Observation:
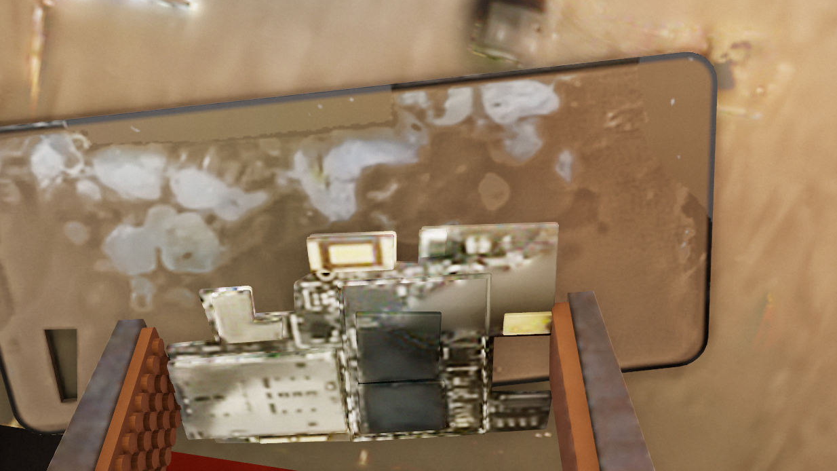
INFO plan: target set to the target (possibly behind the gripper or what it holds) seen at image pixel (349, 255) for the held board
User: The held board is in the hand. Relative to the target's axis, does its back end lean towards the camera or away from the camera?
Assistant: away

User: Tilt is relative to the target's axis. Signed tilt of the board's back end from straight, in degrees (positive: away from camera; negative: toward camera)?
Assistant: +17.9°

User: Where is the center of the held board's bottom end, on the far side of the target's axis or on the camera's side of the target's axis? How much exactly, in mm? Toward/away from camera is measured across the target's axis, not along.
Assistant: far side, 1 mm
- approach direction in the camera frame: [-0.04, -0.31, 0.95]
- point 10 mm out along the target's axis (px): (346, 271)
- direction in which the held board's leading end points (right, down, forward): [-0.01, -0.59, 0.81]
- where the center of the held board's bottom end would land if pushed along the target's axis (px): (366, 259)
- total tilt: 17.9 degrees
